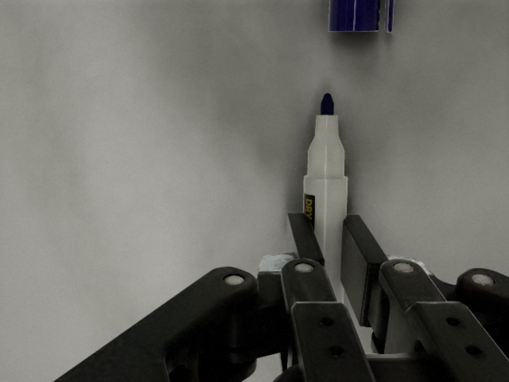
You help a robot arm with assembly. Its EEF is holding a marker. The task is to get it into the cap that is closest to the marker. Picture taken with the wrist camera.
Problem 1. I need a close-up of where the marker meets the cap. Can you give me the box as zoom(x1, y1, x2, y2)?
zoom(240, 0, 430, 190)
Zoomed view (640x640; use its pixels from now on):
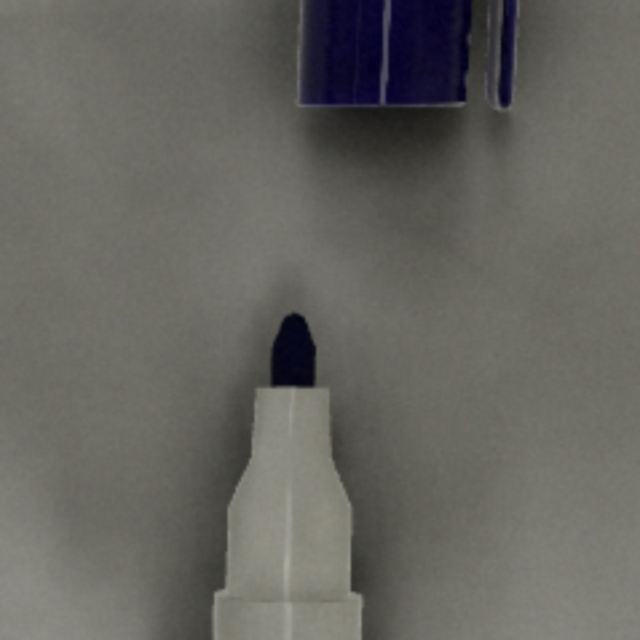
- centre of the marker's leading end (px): (294, 311)
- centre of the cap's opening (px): (380, 106)
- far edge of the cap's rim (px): (378, 105)
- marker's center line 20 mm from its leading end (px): (289, 511)
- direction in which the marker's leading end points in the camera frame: [0.00, -0.99, -0.15]
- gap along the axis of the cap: 19.5 mm
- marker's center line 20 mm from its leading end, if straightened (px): (287, 506)
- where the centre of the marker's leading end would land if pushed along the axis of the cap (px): (301, 107)

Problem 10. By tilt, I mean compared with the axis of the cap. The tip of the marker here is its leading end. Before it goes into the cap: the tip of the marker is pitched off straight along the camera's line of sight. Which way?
Away from the lens

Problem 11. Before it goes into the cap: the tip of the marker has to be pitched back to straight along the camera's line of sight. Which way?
Toward the lens

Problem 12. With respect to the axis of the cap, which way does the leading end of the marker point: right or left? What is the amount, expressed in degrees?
1 degree left
